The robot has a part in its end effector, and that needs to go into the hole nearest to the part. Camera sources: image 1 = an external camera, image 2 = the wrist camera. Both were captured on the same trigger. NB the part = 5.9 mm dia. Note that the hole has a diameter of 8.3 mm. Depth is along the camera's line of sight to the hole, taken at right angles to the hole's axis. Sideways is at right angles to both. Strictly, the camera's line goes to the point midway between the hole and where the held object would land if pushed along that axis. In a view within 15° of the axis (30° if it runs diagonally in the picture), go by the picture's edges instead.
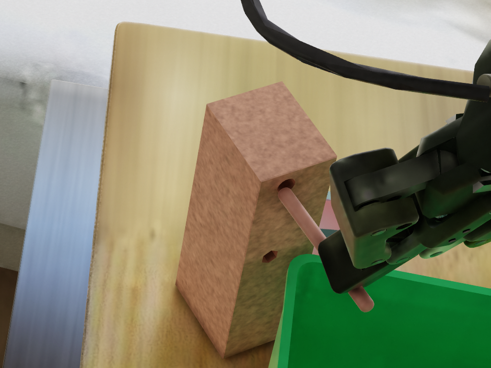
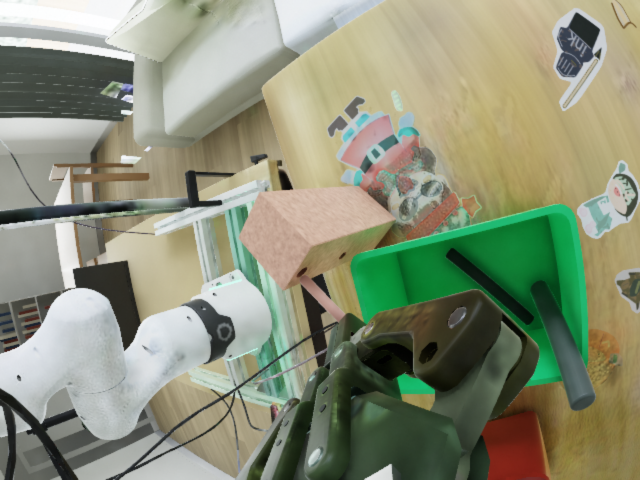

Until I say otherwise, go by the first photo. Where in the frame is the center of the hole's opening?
[286, 186]
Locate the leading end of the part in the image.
[282, 190]
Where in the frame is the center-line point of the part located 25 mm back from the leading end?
[314, 234]
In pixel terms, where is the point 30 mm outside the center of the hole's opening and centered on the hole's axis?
[323, 239]
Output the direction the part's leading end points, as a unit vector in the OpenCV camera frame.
[-0.50, -0.69, 0.52]
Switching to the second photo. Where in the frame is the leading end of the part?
[301, 277]
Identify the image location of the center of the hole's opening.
[301, 272]
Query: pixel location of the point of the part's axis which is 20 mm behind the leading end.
[325, 301]
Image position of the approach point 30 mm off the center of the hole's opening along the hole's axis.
[337, 310]
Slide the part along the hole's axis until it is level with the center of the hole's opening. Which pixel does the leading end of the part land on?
[300, 275]
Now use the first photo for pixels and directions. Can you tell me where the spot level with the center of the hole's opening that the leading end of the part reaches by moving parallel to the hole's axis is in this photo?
[280, 188]
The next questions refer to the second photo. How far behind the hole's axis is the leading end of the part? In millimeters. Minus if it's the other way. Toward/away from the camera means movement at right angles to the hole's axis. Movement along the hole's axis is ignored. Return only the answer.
1.8
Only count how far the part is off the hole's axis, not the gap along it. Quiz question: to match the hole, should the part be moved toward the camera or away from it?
Toward it
